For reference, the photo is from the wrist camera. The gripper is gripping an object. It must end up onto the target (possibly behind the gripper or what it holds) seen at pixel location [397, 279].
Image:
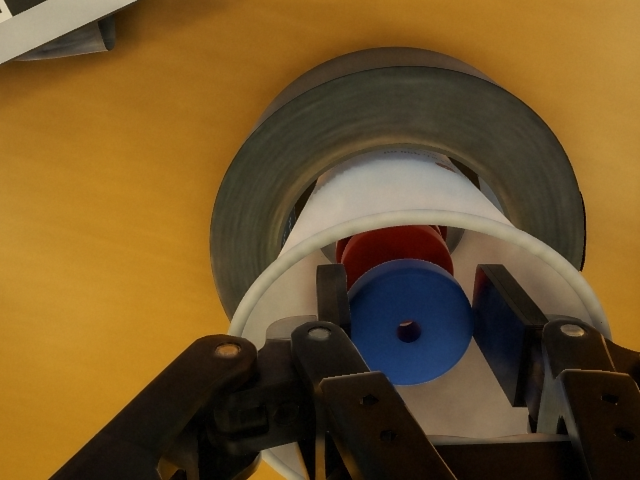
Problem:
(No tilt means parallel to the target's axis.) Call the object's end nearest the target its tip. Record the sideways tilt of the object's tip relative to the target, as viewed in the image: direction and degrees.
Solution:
Left, 4.7°
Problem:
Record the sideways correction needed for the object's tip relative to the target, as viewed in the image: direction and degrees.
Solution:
Right, 4.7°
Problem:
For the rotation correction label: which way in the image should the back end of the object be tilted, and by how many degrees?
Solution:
Left, 4.7°
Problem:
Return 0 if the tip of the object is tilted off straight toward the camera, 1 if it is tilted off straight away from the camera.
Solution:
1
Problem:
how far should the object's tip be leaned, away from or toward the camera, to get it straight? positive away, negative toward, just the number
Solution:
-4.4°
